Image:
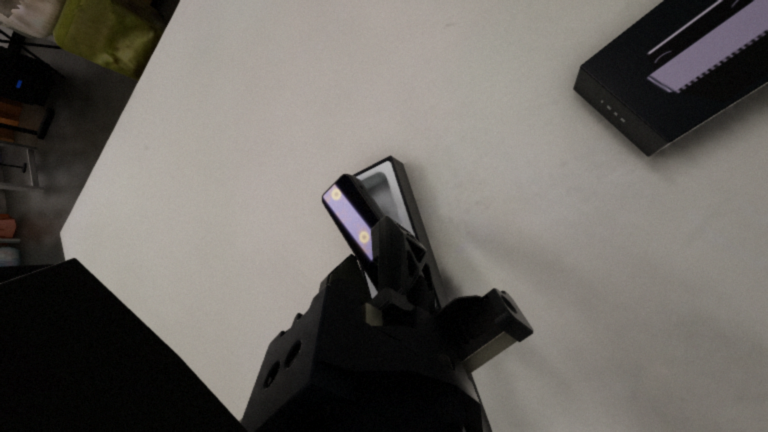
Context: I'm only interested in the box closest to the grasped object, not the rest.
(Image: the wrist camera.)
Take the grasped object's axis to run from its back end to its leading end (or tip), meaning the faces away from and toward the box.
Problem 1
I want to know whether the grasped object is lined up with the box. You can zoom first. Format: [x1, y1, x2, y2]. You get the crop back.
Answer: [290, 80, 560, 350]
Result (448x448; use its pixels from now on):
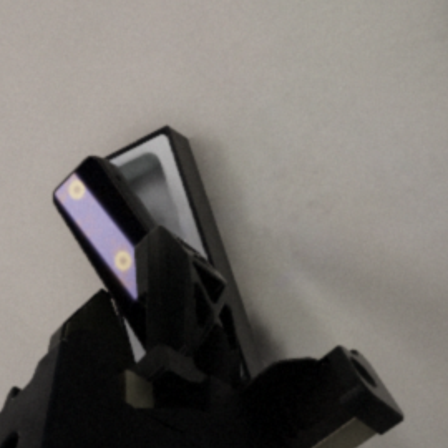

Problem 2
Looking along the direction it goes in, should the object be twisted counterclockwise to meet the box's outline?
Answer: No.

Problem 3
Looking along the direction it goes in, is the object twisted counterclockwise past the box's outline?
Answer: Yes.

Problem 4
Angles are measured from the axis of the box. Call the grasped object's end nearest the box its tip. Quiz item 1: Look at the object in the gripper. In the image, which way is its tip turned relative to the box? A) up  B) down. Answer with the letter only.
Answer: A

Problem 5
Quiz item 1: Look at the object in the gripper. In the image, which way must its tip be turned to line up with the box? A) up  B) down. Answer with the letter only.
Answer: B

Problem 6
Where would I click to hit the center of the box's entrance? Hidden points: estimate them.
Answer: (155, 264)

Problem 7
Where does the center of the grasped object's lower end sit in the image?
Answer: (149, 263)

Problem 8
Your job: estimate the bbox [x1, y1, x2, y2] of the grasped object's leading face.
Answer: [74, 159, 241, 377]

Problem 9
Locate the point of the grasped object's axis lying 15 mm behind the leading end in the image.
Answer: (130, 265)

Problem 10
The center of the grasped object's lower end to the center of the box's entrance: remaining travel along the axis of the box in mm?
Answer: 5.2 mm

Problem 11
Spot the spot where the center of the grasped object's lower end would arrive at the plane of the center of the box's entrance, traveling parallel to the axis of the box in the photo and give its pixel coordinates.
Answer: (156, 263)

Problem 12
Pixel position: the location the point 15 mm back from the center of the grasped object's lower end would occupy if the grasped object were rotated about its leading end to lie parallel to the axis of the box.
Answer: (130, 262)

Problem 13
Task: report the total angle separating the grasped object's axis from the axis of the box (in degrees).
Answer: 3°
